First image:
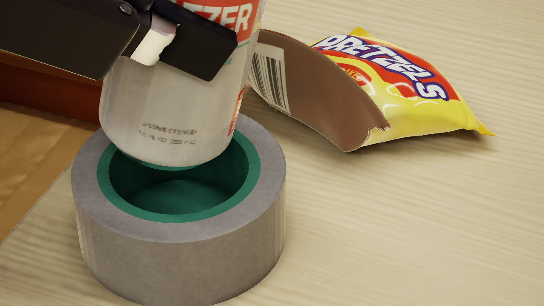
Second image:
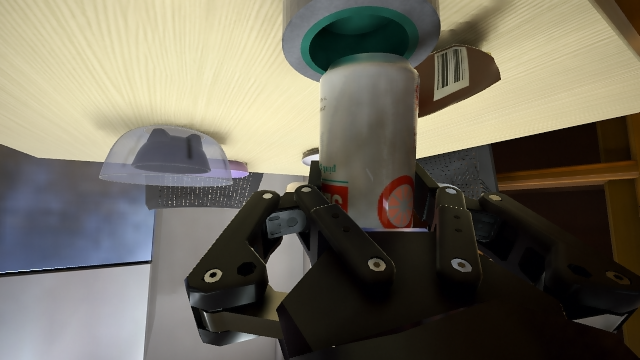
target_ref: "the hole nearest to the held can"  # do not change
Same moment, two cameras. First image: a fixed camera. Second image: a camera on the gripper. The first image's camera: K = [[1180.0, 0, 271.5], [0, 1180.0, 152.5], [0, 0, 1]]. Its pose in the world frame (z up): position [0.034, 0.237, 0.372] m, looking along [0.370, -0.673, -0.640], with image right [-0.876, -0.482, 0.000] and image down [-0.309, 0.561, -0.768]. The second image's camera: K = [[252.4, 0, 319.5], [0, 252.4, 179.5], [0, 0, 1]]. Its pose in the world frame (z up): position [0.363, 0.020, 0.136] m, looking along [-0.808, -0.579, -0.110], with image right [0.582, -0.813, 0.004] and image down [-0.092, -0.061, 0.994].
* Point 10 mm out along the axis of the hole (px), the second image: (358, 66)
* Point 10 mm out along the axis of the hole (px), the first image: (177, 149)
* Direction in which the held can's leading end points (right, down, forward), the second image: [0.01, -0.99, -0.11]
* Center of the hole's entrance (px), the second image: (357, 51)
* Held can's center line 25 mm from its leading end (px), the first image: (172, 90)
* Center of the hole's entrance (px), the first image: (178, 167)
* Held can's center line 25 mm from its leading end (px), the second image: (367, 110)
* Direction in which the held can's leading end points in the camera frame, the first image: [-0.22, 0.76, 0.62]
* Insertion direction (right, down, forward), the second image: [0.00, -0.99, 0.11]
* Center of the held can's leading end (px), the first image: (163, 136)
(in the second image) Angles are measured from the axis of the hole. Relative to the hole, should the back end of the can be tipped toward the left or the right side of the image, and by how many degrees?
Toward the right side, 3.0 degrees
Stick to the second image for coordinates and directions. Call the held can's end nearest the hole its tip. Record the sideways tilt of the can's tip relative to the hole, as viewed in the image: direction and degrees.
Right, 3.0°
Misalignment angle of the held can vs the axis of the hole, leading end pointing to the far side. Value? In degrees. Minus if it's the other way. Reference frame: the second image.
-12.2
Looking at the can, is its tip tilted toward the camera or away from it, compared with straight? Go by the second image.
toward
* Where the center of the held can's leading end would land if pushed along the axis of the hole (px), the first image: (165, 160)
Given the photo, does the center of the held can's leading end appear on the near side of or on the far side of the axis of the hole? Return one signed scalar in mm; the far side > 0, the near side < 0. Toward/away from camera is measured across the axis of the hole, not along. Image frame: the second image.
-5
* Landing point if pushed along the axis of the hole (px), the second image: (367, 45)
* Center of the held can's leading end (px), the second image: (368, 67)
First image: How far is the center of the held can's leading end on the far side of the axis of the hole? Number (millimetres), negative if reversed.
5
